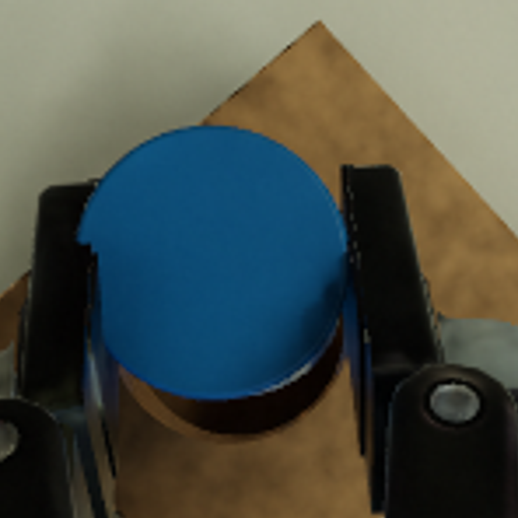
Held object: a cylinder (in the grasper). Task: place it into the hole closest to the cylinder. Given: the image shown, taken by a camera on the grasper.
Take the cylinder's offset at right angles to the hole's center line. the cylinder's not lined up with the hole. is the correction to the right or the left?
to the left
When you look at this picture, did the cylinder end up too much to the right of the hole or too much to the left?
right
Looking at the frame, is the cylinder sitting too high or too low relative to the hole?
Too high
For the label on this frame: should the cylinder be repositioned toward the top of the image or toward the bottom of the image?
Bottom
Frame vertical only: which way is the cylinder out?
Toward the top
